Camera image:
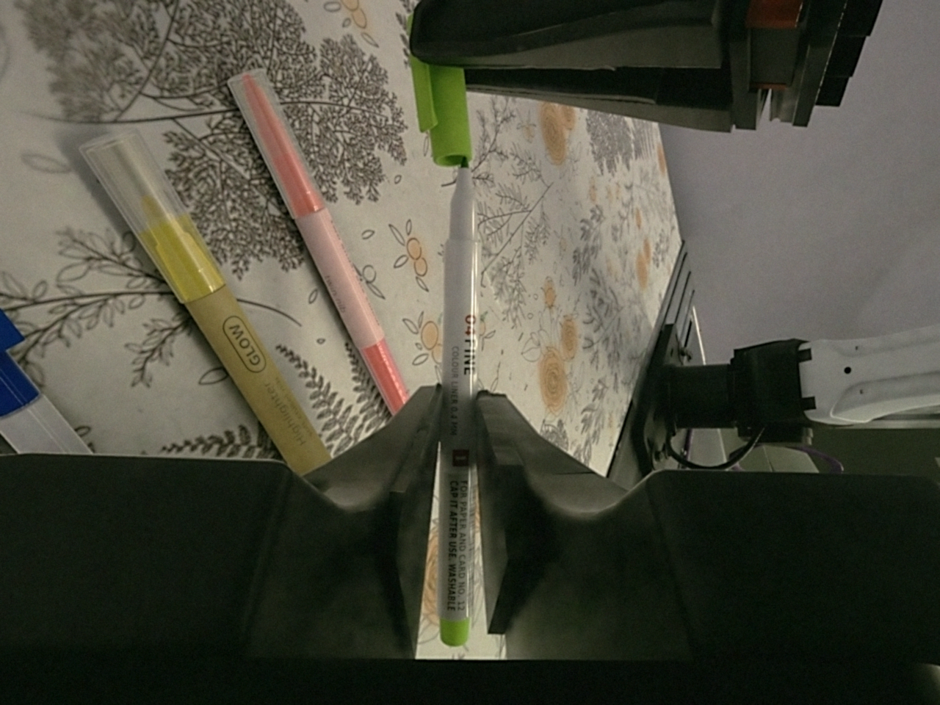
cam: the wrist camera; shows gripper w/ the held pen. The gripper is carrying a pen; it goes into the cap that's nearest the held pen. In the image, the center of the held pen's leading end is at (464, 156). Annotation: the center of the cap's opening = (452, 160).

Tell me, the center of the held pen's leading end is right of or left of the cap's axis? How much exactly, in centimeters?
0.34 cm right
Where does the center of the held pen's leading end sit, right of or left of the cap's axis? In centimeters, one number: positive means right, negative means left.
+0.34
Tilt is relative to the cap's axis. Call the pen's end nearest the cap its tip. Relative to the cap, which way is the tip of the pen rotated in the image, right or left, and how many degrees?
Right, 8 degrees
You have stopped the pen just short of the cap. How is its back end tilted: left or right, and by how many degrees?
Left, 8°
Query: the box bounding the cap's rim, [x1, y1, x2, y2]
[438, 154, 467, 165]
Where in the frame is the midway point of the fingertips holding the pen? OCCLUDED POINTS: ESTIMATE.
(458, 386)
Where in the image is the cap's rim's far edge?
(453, 164)
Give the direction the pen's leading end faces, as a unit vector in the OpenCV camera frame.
[0.02, -1.00, -0.02]
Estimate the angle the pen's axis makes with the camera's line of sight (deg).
71
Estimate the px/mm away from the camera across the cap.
1.2
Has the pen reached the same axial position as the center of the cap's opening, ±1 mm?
yes
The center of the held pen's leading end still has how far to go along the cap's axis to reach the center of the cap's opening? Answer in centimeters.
0.05 cm
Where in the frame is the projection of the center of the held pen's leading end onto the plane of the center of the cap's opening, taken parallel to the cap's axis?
(464, 154)
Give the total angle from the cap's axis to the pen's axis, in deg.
8
